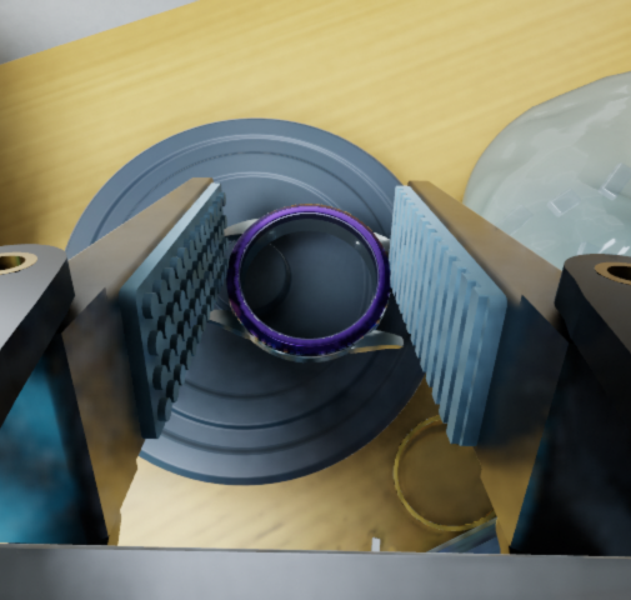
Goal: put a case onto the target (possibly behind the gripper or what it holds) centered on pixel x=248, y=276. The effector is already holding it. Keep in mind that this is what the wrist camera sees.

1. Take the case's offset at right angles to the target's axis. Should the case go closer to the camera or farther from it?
Farther
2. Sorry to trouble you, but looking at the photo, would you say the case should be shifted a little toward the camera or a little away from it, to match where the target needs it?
away
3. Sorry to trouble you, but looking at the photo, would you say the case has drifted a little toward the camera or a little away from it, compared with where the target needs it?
toward
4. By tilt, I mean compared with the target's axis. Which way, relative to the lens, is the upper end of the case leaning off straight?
Away from the lens
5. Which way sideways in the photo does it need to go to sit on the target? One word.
left
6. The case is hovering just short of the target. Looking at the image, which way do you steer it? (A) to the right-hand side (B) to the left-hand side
B
